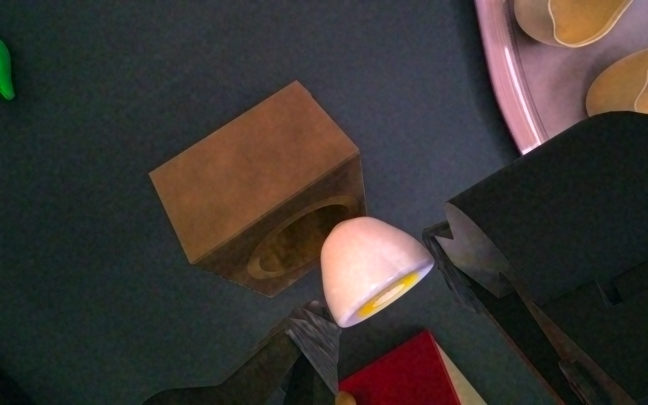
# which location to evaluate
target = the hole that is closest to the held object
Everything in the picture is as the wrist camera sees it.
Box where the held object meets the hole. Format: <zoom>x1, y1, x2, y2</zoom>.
<zoom>220, 70, 500, 350</zoom>
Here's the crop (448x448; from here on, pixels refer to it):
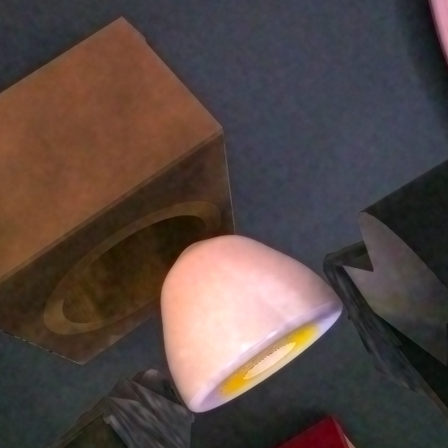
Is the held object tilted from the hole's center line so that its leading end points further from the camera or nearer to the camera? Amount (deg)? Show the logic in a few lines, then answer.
Leading end at [190, 247]
30 mm back along its center line: [265, 355]
If it were straight, that would be at [269, 353]
The difference has a component of 0.8 px nearer to the camera
At about 0.59 px/mm, that's 0.8 / 0.59 = 1.4 mm
Its rear end leans asin(1.4 / 30) = 3° that way, so its leading end points further from the camera
Answer: 3° further
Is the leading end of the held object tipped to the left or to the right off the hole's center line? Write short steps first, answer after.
Leading end at [190, 247]
30 mm back along its center line: [265, 355]
If it were straight, that would be at [269, 353]
The difference has a component of 4.5 px to the left
At about 4.7 px/mm, that's 4.5 / 4.7 = 1.0 mm
Its rear end leans asin(1.0 / 30) = 2° that way, so its leading end points to the right
Answer: right
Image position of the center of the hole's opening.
[137, 272]
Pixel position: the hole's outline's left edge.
[69, 321]
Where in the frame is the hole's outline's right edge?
[205, 223]
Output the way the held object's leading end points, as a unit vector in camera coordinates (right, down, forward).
[-0.51, -0.73, 0.46]
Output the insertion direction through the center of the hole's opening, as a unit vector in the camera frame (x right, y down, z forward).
[-0.55, -0.72, 0.42]
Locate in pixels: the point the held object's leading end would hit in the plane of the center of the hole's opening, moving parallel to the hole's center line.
[183, 238]
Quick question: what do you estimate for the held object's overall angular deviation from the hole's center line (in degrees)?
3
